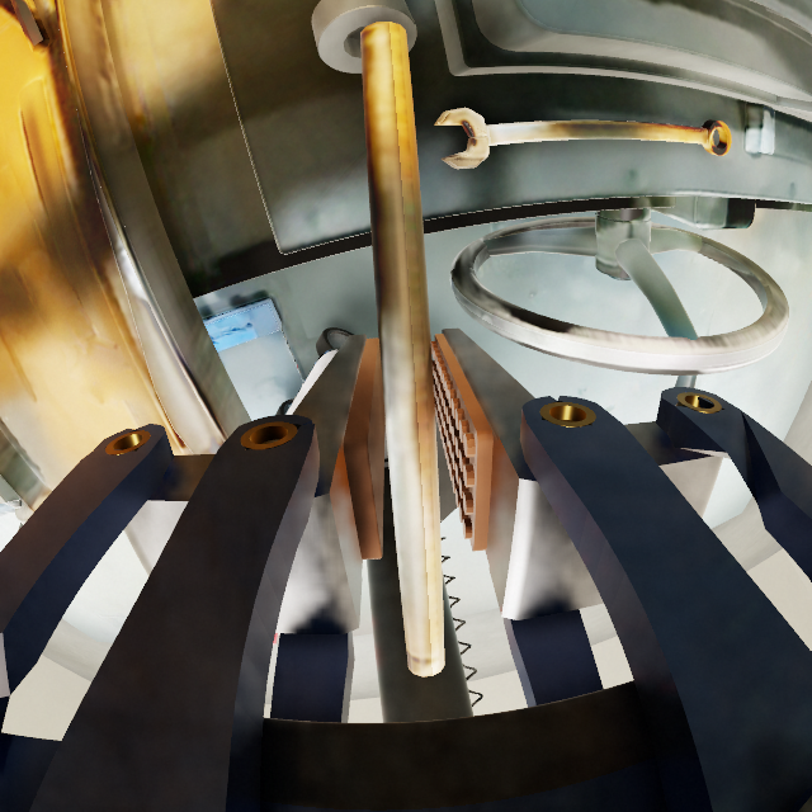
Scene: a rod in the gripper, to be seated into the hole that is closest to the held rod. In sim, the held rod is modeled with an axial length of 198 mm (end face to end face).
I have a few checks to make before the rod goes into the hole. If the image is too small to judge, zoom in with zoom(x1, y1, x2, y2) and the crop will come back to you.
zoom(280, 0, 500, 220)
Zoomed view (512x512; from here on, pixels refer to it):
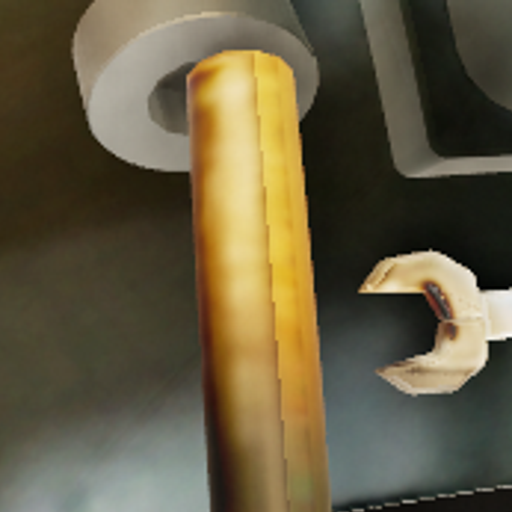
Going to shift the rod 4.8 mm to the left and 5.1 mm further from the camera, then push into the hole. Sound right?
No. Swing the rod's tail end 11° to the right and 7° nearer to the camera, pivoting on its leading end. Then make that move, and guide it straight in.
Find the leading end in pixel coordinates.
[239, 81]
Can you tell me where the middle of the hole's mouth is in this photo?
[204, 98]
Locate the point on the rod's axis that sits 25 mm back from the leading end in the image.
[251, 238]
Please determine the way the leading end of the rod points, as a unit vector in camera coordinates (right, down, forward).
[-0.07, -0.97, -0.22]
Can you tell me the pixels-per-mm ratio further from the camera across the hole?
5.1
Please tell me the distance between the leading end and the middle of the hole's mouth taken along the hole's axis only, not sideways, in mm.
4.1
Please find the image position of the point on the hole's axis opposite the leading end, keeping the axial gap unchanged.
[210, 117]
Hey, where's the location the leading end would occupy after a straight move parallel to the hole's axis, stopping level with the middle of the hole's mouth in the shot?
[232, 62]
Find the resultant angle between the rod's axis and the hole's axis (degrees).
13
